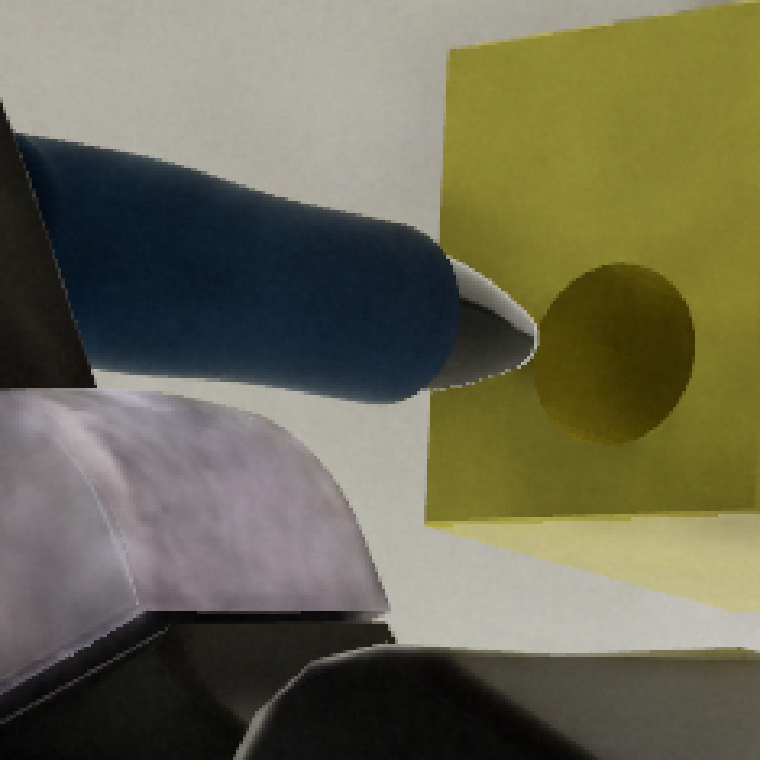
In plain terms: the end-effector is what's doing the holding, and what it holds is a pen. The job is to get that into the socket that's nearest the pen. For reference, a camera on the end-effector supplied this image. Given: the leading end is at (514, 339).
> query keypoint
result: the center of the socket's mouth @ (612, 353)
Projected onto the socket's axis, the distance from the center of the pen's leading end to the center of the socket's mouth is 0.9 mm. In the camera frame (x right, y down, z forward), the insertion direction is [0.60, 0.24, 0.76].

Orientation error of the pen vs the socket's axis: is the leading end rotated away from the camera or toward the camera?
away
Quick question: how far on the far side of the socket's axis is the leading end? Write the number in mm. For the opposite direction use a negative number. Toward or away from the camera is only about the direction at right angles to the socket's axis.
7.0
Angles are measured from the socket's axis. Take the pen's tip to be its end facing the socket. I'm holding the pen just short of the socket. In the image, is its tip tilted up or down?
Up
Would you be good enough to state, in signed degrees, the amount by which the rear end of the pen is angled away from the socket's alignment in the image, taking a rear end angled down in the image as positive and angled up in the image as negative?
+5°
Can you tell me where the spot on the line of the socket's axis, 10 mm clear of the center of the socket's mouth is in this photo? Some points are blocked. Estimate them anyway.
(533, 321)
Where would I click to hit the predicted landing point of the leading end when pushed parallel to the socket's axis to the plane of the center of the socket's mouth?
(521, 341)
